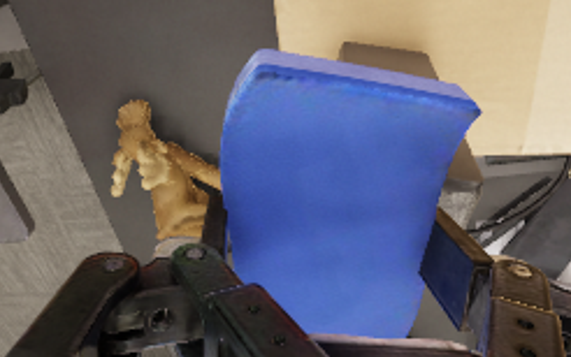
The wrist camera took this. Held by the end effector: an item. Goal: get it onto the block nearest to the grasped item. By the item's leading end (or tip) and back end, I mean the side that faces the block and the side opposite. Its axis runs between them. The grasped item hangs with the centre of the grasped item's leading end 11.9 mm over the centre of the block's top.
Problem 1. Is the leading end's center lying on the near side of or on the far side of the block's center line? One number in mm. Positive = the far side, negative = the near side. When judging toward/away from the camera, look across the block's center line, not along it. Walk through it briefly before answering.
Leading end at (320, 209), block at (404, 206)
Gap along the axis ≈ 11.9 mm
Pushed straight on, it lands at (321, 188)
Its miss has a component of 20.9 px to the near side
Scale that way ≈ 2.11 px/mm
Offset = 20.9 / 2.11 = 9.9 mm
Final answer: -9.9

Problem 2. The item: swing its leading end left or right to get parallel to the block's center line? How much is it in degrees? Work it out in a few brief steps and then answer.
Leading end at (320, 209)
20 mm back along its center line: (328, 246)
If it were straight, that would be at (319, 249)
The difference has a component of 9.6 px right
At about 3.15 px/mm, that's 9.6 / 3.15 = 3.0 mm
Its back end leans asin(3.0 / 20) = 9° that way, so its leading end points left
Final answer: right, 9 degrees

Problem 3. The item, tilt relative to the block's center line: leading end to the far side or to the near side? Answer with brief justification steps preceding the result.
Leading end at (320, 209)
20 mm back along its center line: (328, 246)
If it were straight, that would be at (319, 249)
The difference has a component of 1.8 px to the near side
At about 2.32 px/mm, that's 1.8 / 2.32 = 0.8 mm
Its back end leans asin(0.8 / 20) = 2° that way, so its leading end points to the far side
Final answer: far side
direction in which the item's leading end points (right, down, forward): [0.04, -0.46, 0.89]
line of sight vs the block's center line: 40 degrees
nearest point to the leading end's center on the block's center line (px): (409, 227)
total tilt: 9 degrees
